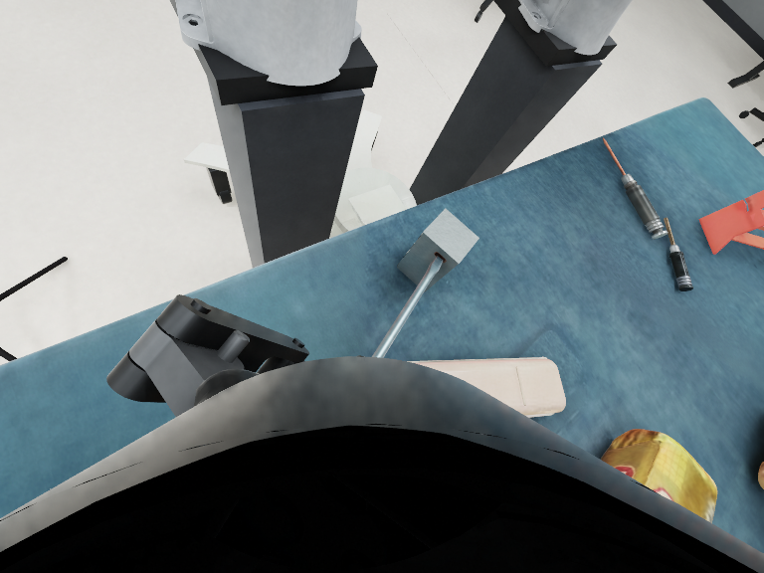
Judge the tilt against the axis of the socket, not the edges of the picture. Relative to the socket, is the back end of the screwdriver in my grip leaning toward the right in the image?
Yes

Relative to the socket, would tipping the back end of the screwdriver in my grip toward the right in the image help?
No

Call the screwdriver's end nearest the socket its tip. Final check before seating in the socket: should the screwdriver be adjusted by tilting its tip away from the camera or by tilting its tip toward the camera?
It should be adjusted by tilting its tip 7.8° toward the camera.
